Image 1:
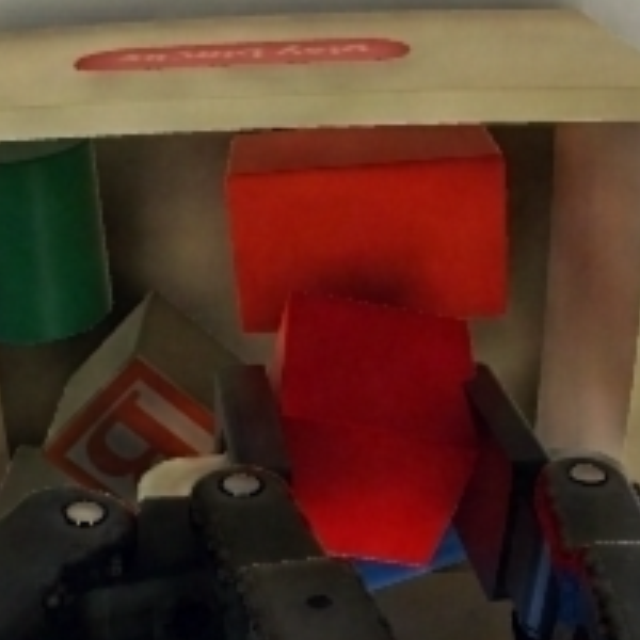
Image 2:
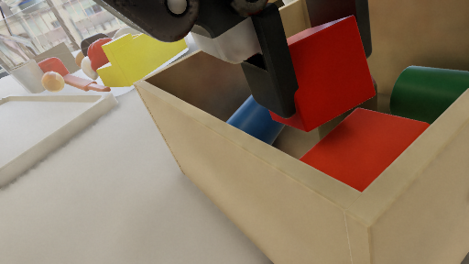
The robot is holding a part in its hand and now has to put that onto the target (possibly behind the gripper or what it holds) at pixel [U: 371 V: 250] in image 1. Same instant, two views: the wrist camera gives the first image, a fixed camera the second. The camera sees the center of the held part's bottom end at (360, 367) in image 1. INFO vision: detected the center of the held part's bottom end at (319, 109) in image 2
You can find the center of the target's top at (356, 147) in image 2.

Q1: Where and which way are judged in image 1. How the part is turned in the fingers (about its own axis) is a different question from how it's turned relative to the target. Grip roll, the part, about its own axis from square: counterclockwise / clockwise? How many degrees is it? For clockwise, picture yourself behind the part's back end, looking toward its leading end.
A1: Clockwise, 6°
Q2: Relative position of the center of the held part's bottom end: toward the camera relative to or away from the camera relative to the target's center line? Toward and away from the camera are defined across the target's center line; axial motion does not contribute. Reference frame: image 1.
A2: Away
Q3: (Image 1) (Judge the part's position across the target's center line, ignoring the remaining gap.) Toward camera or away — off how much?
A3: 17 mm away from the camera.
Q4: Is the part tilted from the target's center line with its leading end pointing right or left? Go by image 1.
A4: Right
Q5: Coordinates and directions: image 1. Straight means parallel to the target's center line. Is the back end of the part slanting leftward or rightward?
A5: It slants leftward.
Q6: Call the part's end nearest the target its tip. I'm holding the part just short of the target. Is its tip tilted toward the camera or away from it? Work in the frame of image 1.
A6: Toward the camera.
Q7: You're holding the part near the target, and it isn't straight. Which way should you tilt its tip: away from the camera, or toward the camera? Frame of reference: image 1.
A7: away
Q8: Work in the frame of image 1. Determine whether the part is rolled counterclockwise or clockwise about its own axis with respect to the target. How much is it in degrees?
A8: Clockwise, 16°
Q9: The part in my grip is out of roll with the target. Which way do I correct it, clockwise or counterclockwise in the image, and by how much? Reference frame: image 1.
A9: Counterclockwise, by 16°.
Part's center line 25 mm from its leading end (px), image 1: (360, 479)
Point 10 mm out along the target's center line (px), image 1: (375, 273)
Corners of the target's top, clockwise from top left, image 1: (223, 179), (506, 157), (508, 318), (241, 338)
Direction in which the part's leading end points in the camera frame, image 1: [0.13, -0.61, 0.78]
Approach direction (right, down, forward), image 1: [0.10, -0.39, 0.91]
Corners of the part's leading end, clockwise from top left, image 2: (272, 120), (328, 91), (377, 95), (307, 133)
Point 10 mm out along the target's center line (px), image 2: (354, 124)
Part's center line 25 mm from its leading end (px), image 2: (298, 48)
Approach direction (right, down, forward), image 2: [0.30, 0.80, 0.52]
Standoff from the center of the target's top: 10 mm
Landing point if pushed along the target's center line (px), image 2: (323, 129)
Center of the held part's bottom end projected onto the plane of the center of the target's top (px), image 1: (357, 341)
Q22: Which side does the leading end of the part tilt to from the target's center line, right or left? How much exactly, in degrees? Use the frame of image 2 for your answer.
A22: Right, 9°
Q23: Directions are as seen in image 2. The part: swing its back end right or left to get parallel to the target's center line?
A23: Right
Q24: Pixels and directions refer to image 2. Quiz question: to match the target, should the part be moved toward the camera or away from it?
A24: Toward it
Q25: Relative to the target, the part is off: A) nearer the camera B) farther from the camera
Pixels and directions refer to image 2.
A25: B
